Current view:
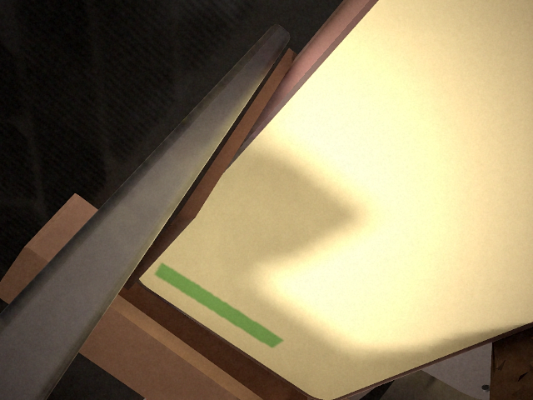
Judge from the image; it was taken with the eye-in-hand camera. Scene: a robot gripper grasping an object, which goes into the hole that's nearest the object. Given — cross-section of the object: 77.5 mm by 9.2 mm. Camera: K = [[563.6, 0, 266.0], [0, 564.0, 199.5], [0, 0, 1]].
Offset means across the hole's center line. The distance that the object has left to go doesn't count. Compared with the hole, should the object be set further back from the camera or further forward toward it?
Further forward
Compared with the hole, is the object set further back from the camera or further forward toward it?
Further back
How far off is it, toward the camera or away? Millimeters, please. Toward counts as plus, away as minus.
-5.4 mm
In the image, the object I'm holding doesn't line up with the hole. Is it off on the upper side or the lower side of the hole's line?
lower
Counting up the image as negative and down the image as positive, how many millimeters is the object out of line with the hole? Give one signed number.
+3.5 mm
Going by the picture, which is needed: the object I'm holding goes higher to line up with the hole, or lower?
higher
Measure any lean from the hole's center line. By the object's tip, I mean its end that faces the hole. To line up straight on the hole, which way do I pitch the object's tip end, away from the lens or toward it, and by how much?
Toward the lens, 8°
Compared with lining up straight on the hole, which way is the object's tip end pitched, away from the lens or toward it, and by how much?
Away from the lens, 8°
